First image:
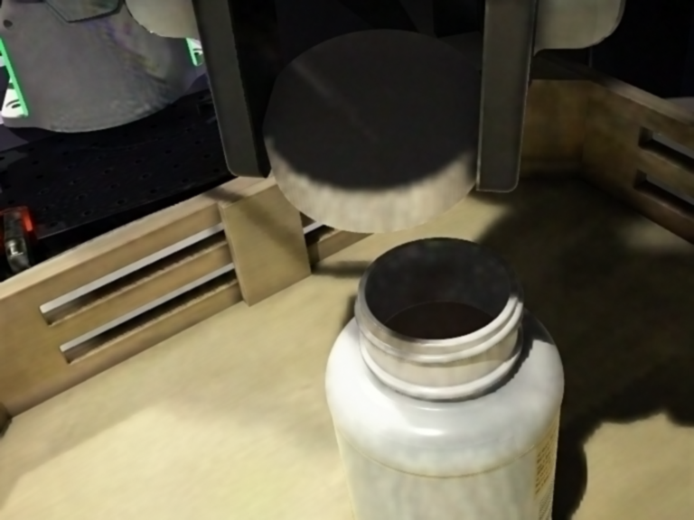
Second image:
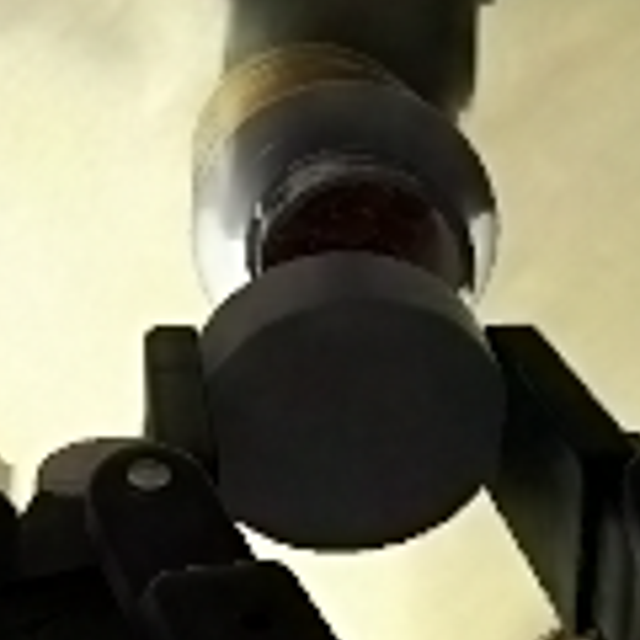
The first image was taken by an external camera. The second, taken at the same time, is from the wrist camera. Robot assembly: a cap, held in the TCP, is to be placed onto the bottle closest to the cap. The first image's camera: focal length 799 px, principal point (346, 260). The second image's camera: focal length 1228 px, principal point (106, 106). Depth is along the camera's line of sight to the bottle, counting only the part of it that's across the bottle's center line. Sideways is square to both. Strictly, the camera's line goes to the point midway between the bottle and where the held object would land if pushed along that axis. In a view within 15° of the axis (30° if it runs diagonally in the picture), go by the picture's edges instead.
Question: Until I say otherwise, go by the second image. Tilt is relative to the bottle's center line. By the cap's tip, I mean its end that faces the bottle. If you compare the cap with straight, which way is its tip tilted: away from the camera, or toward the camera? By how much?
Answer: Toward the camera, 15 degrees
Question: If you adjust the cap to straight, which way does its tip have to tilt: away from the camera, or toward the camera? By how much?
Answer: Away from the camera, 15 degrees
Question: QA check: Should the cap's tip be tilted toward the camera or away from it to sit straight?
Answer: The tip should be tilted 15° away from the camera.
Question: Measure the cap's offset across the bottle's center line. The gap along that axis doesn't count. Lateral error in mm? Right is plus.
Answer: -9 mm
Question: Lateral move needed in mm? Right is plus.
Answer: 9 mm
